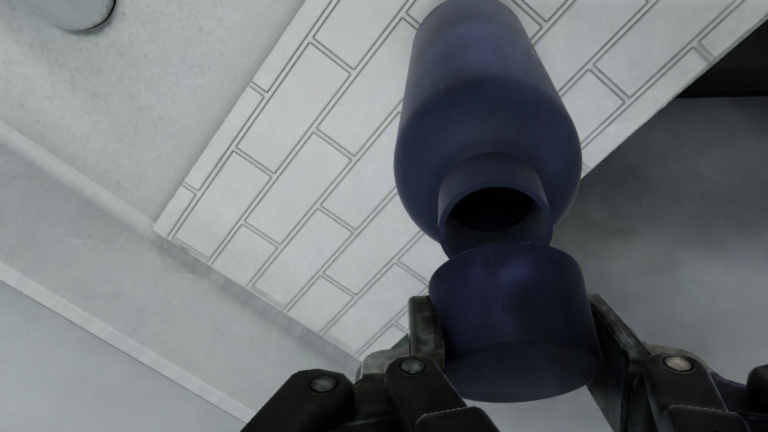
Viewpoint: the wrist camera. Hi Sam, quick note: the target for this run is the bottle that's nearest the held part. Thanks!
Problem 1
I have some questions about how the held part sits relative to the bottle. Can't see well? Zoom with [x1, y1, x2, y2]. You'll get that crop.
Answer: [350, 132, 650, 432]
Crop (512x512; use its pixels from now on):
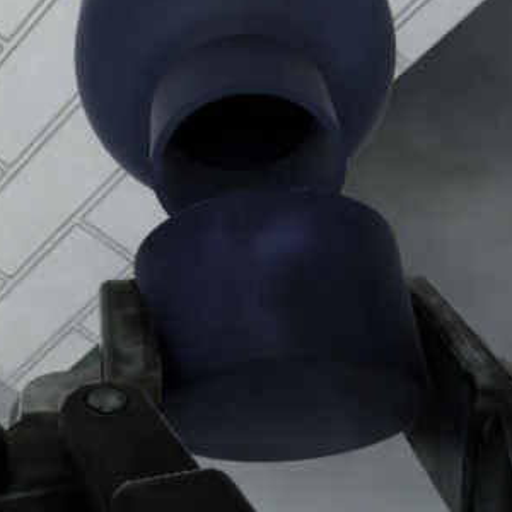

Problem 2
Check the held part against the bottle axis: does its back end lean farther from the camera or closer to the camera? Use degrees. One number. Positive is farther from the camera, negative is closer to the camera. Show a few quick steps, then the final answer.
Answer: If it were straight, the held part would be seen about 37° from end-on
It's seen about 61° from end-on
Its back end leans 61 - 37 = 24° farther from the camera, so its leading end points closer to the camera
Answer: 24

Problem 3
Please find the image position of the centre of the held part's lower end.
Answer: (261, 256)

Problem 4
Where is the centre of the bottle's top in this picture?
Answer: (247, 169)

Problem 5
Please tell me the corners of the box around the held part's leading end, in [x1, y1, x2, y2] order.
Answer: [133, 184, 394, 314]

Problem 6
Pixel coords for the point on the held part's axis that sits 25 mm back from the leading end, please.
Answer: (283, 401)

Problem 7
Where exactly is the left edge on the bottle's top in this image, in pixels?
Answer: (150, 183)

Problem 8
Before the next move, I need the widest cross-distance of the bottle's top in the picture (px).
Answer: 196 px

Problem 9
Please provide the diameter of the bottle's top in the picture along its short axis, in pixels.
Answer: 163 px

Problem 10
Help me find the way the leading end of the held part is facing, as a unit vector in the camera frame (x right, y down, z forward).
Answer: [-0.01, -0.80, 0.59]

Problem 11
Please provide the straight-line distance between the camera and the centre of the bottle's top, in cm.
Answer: 19.2 cm

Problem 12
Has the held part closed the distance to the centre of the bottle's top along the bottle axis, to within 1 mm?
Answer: No

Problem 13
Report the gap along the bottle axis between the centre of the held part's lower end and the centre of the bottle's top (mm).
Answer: 27.3 mm

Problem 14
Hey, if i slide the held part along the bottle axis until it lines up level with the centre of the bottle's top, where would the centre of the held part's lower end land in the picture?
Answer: (248, 168)
